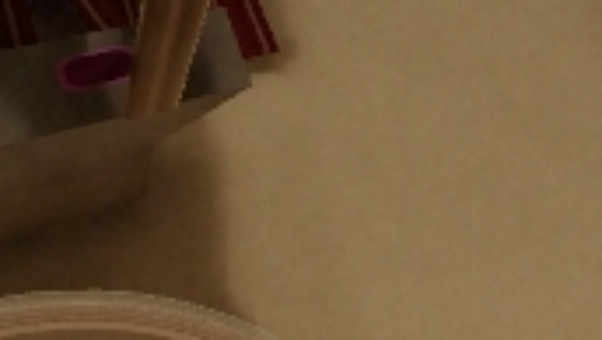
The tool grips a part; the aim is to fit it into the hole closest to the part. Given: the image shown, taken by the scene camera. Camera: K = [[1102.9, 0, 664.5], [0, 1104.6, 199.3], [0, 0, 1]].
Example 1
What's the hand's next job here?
Swing the part's back end 9° right and 6° down in the image, pivoting on its leading end. Shift the part 5 mm left and 5 mm up in the image. Then guide it straight in.
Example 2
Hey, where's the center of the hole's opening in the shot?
(100, 68)
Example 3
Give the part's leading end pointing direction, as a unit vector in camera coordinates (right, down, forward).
[-0.47, 0.22, 0.85]
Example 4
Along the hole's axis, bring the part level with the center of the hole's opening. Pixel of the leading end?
(143, 113)
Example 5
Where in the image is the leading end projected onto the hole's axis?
(106, 61)
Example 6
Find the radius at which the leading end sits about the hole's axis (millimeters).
7 mm
